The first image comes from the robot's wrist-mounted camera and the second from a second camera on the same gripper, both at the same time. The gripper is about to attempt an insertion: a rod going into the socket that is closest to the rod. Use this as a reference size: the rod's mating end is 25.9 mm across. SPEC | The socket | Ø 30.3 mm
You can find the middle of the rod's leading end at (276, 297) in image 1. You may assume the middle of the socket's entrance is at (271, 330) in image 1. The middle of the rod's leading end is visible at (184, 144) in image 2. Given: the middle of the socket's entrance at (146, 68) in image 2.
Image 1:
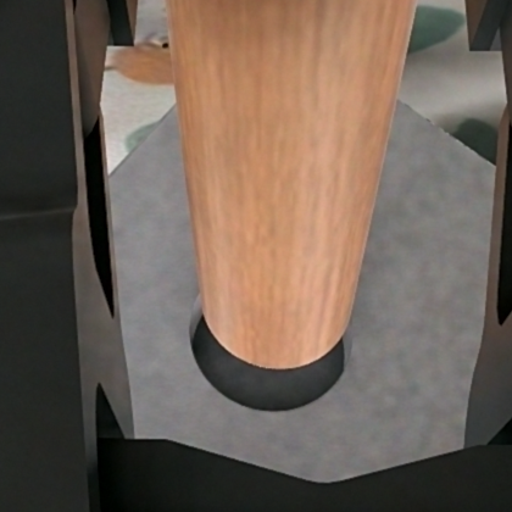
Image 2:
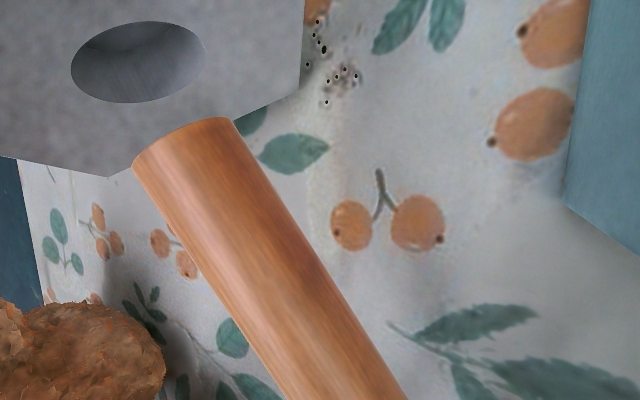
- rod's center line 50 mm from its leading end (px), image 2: (292, 309)
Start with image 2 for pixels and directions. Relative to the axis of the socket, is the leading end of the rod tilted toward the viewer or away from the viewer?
toward
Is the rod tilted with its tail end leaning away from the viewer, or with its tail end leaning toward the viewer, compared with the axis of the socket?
away
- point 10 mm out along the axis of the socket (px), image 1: (273, 315)
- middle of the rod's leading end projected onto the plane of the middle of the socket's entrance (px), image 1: (271, 331)
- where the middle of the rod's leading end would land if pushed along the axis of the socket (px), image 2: (145, 68)
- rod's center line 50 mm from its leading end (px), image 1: (284, 143)
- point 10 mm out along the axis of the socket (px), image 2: (164, 104)
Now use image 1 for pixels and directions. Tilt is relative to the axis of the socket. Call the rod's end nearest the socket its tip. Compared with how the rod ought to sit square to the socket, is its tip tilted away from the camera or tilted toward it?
Toward it
